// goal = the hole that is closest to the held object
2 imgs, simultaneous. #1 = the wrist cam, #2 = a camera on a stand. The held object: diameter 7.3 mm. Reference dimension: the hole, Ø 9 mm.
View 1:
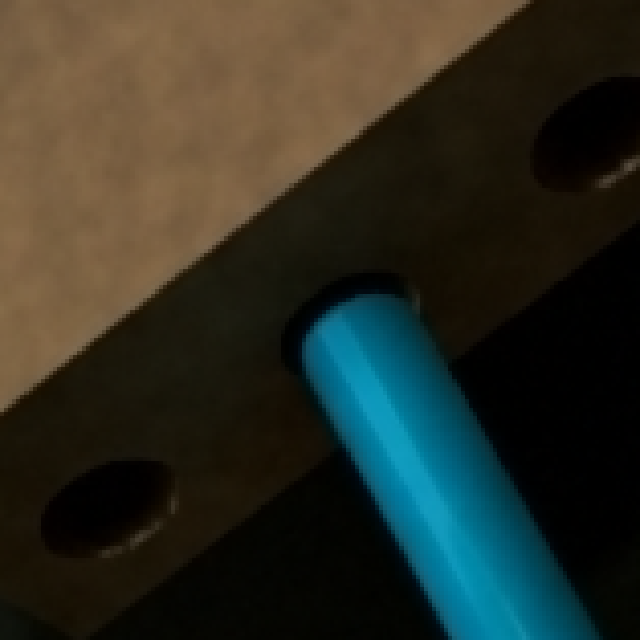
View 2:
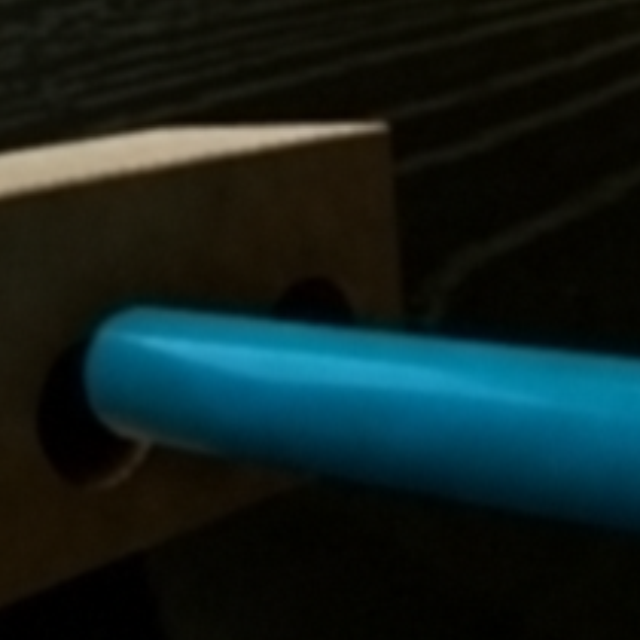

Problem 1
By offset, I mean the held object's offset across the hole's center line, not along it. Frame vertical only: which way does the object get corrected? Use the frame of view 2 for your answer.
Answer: Toward the bottom

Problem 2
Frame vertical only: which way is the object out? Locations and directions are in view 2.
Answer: Toward the top

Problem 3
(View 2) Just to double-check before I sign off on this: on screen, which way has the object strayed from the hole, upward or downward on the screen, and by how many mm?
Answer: Upward, 2.6 mm
